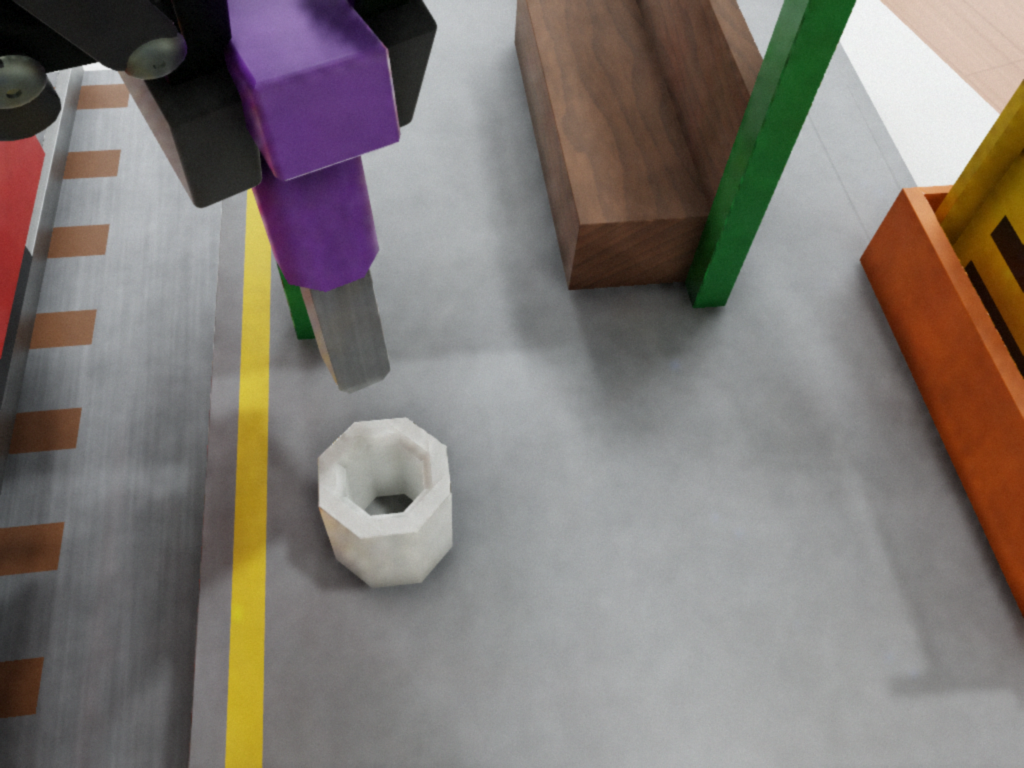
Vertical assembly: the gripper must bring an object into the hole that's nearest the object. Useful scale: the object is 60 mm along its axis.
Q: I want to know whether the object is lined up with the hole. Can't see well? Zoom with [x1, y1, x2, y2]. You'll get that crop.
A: [190, 240, 640, 690]
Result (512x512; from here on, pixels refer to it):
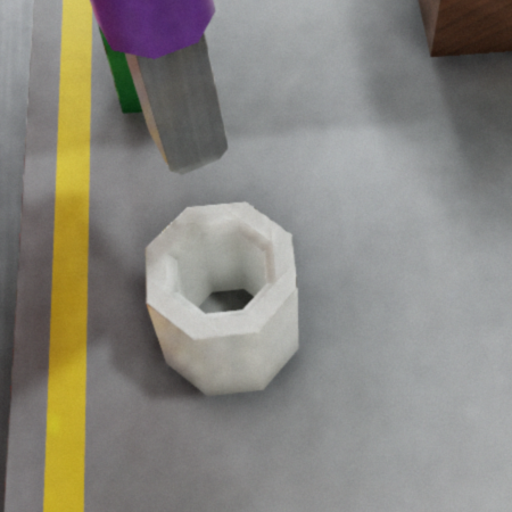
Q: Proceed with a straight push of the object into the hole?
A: No. Tilt the object's upper end 3° right and 6° to the near side, pivoting on its leading end. Move the object 4.8 mm to the near side. Then push it straight in.
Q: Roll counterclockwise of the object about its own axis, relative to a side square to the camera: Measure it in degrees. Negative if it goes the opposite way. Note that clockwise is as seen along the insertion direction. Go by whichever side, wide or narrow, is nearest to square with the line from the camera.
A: 11
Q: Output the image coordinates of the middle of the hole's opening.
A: x=220, y=267
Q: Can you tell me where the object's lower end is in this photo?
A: x=192, y=153
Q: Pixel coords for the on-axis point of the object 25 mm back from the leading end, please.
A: x=155, y=11
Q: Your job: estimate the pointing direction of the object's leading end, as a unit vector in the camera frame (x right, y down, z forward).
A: [0.02, 0.61, 0.79]
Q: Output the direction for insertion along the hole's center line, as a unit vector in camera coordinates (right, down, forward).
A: [-0.05, 0.53, 0.84]
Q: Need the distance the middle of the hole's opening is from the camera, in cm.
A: 14.6 cm
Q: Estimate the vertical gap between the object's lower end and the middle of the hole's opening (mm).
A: 24.4 mm
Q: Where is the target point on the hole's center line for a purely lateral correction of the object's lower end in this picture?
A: x=206, y=182
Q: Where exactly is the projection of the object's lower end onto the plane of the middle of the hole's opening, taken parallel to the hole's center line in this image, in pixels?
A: x=208, y=240
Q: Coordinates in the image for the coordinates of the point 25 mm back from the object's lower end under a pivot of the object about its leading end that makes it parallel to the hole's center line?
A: x=169, y=27
